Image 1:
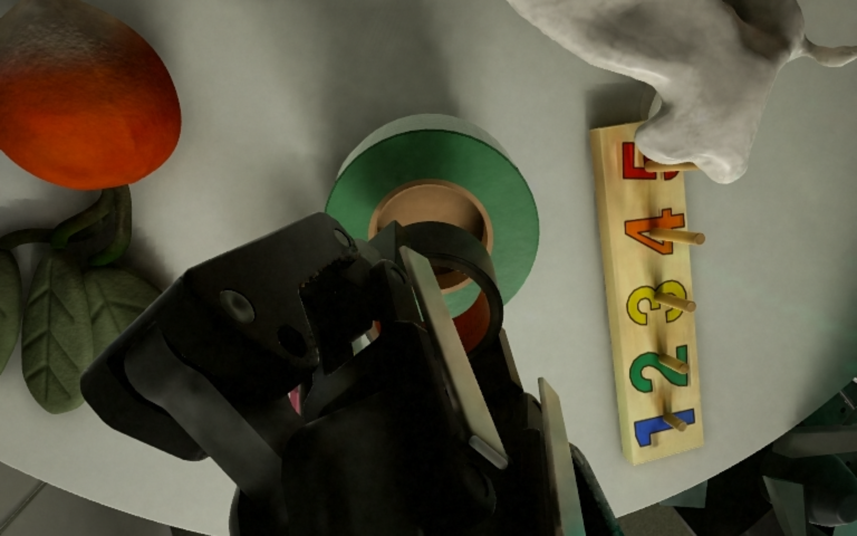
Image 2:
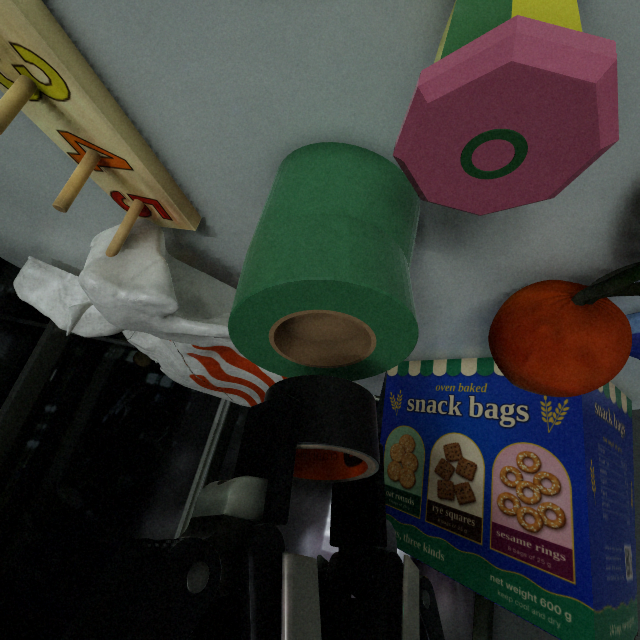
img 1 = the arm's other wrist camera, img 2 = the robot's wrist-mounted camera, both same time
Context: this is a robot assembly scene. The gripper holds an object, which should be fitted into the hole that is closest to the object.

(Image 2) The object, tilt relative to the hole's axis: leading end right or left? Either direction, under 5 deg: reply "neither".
neither
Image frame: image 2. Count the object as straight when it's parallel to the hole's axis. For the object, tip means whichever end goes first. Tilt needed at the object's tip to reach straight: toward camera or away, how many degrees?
Toward, 4°
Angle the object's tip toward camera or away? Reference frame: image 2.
toward
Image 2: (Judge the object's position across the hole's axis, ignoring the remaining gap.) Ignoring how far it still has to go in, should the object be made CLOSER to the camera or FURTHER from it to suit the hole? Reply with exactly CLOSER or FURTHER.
FURTHER
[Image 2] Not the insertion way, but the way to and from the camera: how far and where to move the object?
3 mm farther from the camera
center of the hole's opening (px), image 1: (430,239)
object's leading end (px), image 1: (431,278)
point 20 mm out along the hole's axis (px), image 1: (431,258)
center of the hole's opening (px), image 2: (322,342)
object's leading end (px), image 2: (320,402)
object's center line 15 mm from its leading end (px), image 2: (318,438)
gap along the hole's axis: 32 mm
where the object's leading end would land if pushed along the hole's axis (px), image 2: (323,339)
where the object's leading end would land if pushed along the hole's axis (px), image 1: (430,246)
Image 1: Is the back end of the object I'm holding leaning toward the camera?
No.
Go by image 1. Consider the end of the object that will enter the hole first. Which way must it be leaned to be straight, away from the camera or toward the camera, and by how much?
Away from the camera, 4°
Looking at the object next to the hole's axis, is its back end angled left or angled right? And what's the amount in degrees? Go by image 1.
0 deg
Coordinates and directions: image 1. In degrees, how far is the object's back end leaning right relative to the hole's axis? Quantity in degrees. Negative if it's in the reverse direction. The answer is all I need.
0
